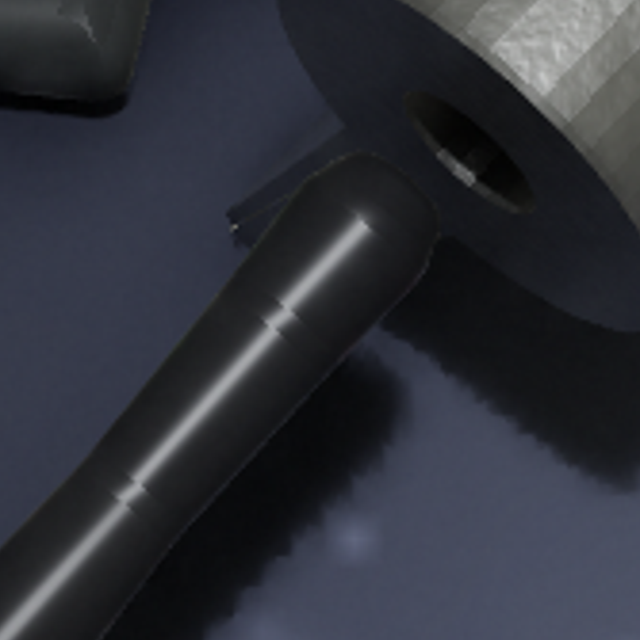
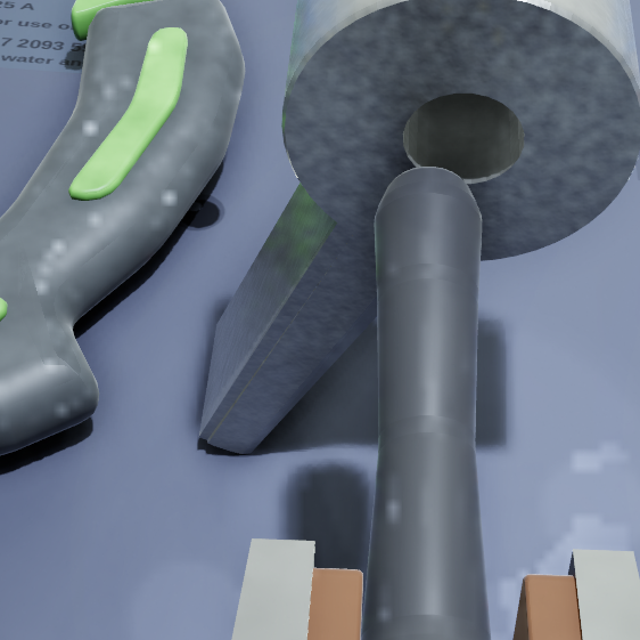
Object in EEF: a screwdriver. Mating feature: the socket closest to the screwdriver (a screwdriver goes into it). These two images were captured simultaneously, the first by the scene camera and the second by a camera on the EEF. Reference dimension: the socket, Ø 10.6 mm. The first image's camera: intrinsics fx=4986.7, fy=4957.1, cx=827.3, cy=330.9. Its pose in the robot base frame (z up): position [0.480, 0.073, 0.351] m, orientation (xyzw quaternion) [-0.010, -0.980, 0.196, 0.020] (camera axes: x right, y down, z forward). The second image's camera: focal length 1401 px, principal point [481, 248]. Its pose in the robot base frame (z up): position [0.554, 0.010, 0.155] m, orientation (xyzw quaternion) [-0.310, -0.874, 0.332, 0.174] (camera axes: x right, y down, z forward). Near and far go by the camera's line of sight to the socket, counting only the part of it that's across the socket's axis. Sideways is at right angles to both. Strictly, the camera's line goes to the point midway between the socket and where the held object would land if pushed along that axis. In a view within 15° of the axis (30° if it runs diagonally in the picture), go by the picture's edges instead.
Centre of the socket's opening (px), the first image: [469, 152]
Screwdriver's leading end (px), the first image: [409, 175]
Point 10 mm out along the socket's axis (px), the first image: [361, 266]
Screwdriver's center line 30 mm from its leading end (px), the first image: [92, 542]
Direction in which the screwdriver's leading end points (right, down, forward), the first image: [0.62, -0.75, 0.23]
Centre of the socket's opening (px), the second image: [463, 140]
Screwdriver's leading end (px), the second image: [428, 183]
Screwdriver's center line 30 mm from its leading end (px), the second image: [426, 488]
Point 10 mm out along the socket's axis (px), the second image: [463, 220]
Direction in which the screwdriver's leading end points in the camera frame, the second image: [-0.02, -0.79, 0.61]
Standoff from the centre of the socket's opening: 2.5 mm
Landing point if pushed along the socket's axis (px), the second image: [429, 163]
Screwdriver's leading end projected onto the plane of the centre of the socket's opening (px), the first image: [436, 146]
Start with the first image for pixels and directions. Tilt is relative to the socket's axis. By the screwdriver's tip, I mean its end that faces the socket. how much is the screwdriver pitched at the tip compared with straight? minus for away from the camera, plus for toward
+5.1°
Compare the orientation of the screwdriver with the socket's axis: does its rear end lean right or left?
Right
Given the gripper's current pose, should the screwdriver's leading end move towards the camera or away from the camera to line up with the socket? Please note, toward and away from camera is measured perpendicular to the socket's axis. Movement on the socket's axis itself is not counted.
Towards
